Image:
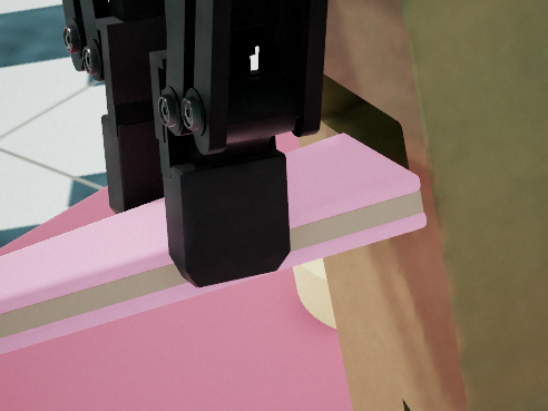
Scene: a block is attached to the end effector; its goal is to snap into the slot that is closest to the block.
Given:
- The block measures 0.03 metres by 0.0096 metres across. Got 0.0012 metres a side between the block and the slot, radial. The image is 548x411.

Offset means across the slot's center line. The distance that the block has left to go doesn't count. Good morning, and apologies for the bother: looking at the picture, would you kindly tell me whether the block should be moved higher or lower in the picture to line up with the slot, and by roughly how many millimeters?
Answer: Higher, by 10.8 mm

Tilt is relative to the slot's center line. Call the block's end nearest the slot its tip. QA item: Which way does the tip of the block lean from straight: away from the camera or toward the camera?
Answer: The tip leans 3° toward the camera.

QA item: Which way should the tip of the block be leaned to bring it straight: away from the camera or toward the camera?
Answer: The tip should be leaned 3° away from the camera.

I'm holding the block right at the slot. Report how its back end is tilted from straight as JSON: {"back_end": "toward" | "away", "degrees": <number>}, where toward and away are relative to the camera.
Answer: {"back_end": "away", "degrees": 3}

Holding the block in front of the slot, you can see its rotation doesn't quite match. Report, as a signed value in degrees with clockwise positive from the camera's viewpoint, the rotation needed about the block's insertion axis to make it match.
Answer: +8 degrees

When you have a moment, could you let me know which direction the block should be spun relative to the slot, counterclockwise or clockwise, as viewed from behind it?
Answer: Clockwise

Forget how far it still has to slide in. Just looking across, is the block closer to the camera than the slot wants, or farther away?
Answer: closer

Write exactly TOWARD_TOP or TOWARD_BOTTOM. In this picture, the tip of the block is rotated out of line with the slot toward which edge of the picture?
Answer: TOWARD_BOTTOM

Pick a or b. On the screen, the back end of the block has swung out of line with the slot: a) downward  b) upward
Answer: b
